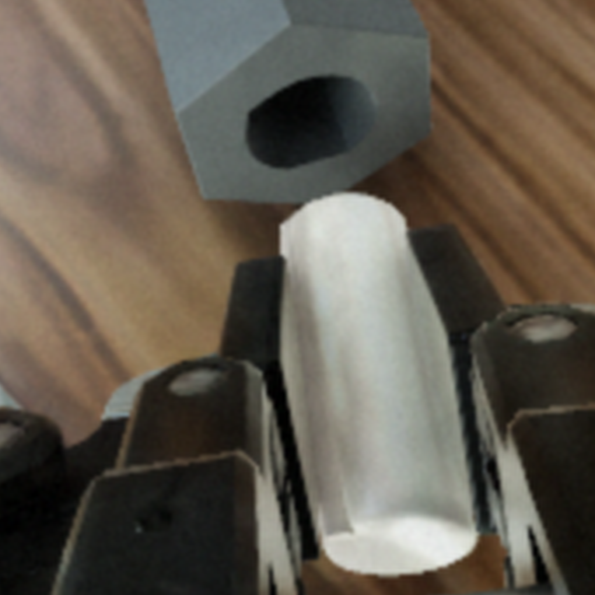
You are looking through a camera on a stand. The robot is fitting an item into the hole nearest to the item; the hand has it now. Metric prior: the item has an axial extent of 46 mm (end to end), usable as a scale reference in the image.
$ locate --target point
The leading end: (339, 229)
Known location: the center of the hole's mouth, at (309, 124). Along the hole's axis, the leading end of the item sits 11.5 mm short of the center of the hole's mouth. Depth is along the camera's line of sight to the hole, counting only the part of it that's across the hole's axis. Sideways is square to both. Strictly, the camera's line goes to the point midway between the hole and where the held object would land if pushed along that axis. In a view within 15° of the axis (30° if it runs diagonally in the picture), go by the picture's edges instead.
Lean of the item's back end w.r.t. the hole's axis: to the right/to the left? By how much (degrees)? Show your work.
Leading end at (339, 229)
30 mm back along its center line: (374, 421)
If it were straight, that would be at (410, 421)
The difference has a component of 33.5 px to the left
At about 8.35 px/mm, that's 33.5 / 8.35 = 4.0 mm
Its back end leans asin(4.0 / 30) = 8° that way, so its leading end points to the right
Final answer: Left, 8 degrees
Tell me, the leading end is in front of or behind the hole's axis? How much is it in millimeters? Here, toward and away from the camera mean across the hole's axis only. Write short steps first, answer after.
Leading end at (339, 229), hole at (309, 124)
Gap along the axis ≈ 11.5 mm
Pushed straight in, it lands at (316, 168)
Its miss has a component of 44.4 px away from the viewer
Scale that way ≈ 4.33 px/mm
Offset = 44.4 / 4.33 = 10.3 mm
Final answer: Behind, 10.3 mm
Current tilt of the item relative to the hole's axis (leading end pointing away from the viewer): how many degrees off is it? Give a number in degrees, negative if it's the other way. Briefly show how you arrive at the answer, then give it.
If it were straight, the item would be seen about 56° from end-on
It's seen about 52° from end-on
Its back end leans 56 - 52 = 4° toward the viewer, so its leading end points away from the viewer
Final answer: 4
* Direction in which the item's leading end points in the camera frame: [0.01, -0.75, 0.66]
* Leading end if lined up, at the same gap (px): (332, 185)
